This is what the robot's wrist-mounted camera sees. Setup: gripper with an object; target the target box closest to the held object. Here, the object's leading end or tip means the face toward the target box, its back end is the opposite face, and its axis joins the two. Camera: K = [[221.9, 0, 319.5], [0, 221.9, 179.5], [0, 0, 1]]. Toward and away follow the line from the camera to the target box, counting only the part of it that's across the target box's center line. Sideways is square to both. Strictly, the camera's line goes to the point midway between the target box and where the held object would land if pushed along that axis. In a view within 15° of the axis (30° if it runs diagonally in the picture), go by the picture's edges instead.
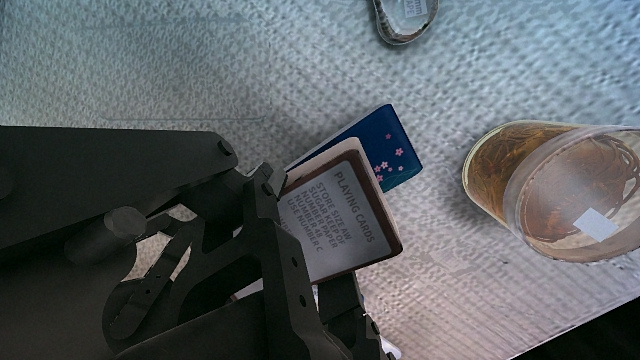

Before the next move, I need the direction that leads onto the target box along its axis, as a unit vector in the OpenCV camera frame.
[0.12, -0.32, 0.94]
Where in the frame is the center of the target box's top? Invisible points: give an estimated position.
(303, 201)
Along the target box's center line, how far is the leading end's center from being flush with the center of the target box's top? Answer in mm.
27 mm
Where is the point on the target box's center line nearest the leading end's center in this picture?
(295, 219)
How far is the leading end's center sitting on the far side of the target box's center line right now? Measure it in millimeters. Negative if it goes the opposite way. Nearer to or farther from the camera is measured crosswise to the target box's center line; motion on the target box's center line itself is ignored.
2
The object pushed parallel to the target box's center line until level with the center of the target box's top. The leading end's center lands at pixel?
(302, 204)
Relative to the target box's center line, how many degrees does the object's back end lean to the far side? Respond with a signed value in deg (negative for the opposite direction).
6
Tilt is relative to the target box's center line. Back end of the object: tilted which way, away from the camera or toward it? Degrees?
Away from the camera, 6°
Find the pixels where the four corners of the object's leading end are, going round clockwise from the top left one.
(200, 221), (353, 133), (405, 223), (254, 281)
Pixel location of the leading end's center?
(294, 222)
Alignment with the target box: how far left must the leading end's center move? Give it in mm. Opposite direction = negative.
0
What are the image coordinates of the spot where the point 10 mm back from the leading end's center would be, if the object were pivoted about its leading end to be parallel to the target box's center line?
(290, 230)
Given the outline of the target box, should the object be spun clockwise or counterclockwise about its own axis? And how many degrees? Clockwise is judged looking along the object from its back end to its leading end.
3 degrees counterclockwise
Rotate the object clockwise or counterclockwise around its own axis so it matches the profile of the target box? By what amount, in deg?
3 degrees counterclockwise
